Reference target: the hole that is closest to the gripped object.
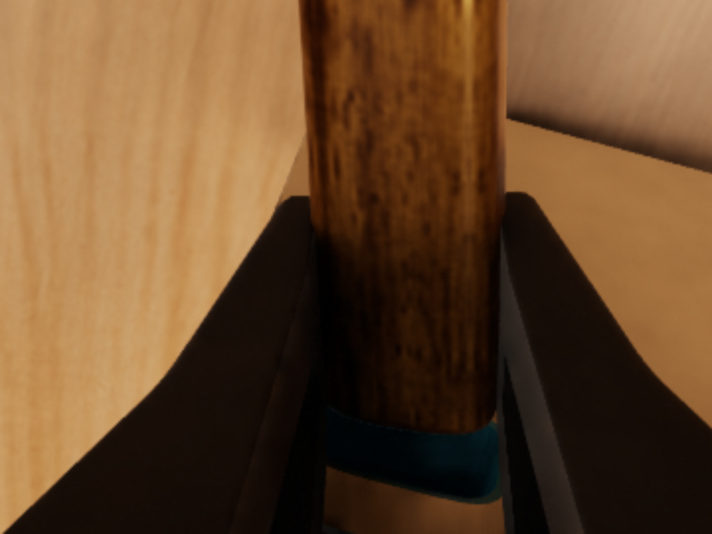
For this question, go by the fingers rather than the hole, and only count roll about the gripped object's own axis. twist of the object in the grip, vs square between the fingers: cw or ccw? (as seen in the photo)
cw
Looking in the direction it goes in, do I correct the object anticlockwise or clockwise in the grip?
anticlockwise
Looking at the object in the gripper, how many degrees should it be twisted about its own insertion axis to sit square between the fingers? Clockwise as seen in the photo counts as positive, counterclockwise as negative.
-12.5°
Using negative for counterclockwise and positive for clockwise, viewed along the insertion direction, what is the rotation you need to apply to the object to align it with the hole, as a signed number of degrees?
-3.4°
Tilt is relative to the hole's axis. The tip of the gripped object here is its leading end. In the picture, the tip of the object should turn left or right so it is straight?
left
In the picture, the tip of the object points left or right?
right
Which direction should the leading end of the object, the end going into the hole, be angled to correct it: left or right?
left
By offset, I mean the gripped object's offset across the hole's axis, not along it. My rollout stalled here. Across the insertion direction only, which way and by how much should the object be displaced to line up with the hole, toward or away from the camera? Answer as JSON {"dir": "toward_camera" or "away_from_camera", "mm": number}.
{"dir": "toward_camera", "mm": 2}
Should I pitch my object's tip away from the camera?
No.
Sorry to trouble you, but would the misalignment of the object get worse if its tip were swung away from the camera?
Yes
